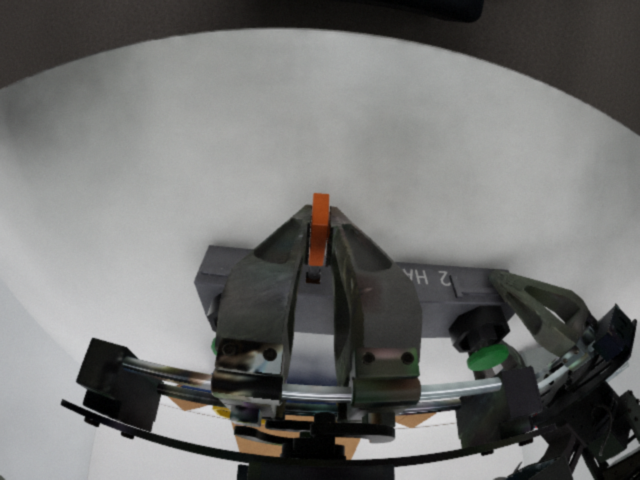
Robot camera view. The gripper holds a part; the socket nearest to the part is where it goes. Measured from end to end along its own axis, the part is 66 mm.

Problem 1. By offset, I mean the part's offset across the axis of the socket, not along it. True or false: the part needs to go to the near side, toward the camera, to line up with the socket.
True

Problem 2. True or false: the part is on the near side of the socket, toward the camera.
False

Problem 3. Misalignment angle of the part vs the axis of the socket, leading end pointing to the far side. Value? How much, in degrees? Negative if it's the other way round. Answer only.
14
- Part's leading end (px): (314, 274)
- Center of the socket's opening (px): (313, 278)
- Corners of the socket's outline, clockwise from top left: (306, 272), (320, 273), (320, 284), (305, 282)
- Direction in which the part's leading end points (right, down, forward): [-0.06, 0.56, 0.82]
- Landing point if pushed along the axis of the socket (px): (314, 276)
